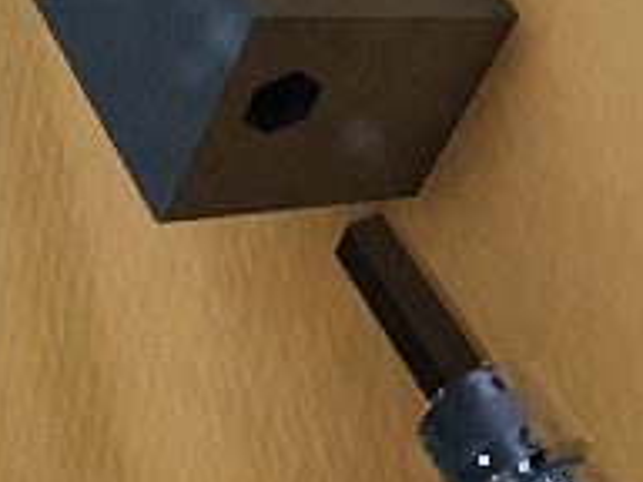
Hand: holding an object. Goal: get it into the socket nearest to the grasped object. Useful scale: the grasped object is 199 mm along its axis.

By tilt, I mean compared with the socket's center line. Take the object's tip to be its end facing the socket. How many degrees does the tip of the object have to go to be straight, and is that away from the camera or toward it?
4°, toward the camera
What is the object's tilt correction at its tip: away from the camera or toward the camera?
The tip needs 4° toward the camera.
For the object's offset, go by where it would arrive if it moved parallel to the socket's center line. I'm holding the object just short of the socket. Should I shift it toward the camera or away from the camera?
I should shift it away from the camera.
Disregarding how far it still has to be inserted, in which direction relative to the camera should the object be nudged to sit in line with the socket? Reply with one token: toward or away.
away
